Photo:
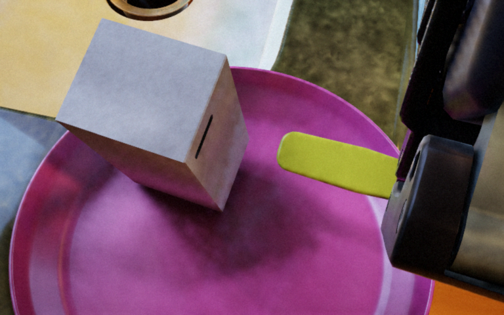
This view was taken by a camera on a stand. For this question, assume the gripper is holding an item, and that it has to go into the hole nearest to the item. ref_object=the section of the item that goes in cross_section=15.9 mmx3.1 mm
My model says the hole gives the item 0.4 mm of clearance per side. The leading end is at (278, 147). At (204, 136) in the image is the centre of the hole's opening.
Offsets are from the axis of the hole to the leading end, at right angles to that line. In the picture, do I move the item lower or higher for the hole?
Move it lower in the picture.
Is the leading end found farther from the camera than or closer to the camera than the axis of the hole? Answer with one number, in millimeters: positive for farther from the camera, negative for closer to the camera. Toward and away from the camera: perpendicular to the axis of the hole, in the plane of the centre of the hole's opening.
6.6
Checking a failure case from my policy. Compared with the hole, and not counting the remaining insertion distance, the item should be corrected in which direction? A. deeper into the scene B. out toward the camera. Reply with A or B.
B
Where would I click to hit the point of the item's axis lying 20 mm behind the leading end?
(333, 163)
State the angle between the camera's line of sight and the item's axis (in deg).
83
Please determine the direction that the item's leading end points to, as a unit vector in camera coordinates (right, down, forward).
[-0.95, -0.28, 0.16]
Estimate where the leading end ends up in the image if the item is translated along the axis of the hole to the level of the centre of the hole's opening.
(212, 126)
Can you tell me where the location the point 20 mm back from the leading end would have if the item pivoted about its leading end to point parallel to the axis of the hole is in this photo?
(333, 164)
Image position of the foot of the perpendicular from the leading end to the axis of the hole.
(272, 158)
